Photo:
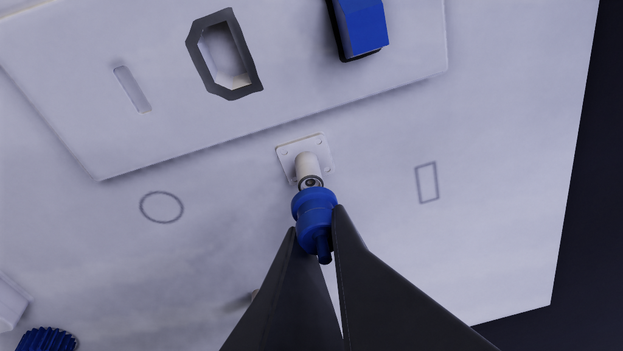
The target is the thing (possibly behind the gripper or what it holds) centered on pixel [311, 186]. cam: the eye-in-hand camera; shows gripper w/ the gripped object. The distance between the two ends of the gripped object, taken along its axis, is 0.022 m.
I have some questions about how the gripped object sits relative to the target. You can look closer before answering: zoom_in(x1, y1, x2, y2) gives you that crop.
zoom_in(230, 140, 360, 270)
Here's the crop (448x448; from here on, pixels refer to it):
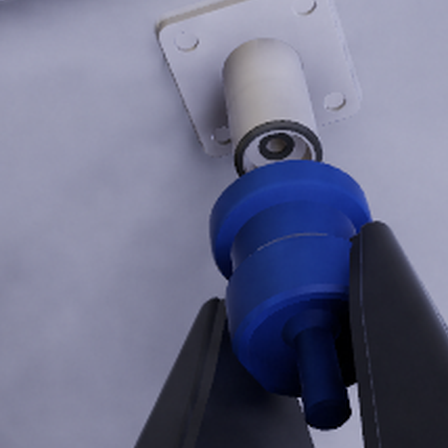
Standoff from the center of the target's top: 10.7 mm
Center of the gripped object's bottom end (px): (288, 218)
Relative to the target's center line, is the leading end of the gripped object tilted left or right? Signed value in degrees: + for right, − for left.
-0.5
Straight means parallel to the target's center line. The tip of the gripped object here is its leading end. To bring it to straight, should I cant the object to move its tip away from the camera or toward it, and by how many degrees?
Tip away from the camera, 3.3°
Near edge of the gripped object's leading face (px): (276, 157)
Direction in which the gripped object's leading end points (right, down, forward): [-0.13, -0.62, 0.78]
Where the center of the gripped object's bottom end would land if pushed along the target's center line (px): (274, 144)
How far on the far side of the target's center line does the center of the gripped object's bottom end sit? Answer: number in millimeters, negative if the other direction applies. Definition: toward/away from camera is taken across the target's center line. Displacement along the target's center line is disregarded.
-1.9
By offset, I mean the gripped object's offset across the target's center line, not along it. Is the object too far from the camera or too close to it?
Too close to the camera, by 1.9 mm.
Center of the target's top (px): (279, 160)
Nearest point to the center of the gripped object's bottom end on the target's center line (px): (293, 233)
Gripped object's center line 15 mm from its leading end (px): (314, 348)
